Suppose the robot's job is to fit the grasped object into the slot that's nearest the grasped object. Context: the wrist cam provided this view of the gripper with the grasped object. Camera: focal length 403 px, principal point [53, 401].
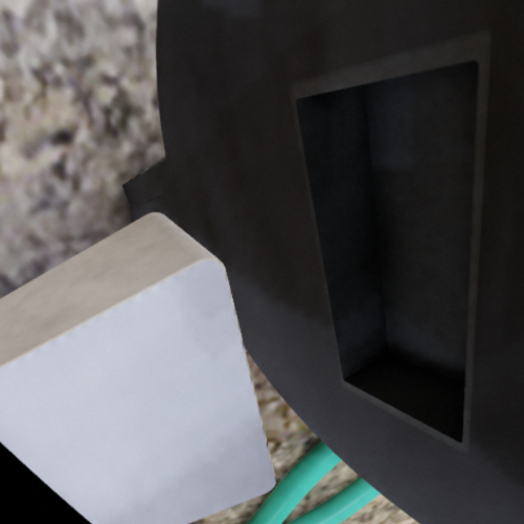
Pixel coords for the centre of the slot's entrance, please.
[384, 283]
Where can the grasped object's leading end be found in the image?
[228, 364]
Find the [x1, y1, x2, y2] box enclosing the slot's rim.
[295, 58, 478, 444]
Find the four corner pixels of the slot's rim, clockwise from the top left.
[295, 99], [478, 58], [462, 444], [343, 380]
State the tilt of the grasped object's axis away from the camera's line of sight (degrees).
78.8
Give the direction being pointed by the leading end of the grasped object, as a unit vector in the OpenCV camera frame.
[0.88, -0.43, -0.21]
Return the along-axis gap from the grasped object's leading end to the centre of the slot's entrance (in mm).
26.1
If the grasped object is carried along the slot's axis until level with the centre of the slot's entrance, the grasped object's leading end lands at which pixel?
[379, 273]
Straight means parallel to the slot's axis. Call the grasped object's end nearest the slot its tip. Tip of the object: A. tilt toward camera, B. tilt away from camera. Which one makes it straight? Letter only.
B
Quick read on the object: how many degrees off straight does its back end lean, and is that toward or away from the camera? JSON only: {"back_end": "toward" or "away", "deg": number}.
{"back_end": "away", "deg": 5.7}
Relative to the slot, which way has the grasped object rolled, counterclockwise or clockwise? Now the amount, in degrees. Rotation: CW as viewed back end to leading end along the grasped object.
6.7° clockwise
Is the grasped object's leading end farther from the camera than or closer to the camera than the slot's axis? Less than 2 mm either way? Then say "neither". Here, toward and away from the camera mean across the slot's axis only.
neither
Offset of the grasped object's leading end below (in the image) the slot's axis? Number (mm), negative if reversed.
-1.6
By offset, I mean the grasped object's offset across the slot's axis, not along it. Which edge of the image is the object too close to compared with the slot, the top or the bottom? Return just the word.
top
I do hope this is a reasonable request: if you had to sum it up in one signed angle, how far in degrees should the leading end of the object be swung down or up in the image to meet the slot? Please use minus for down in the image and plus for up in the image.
+6.4°
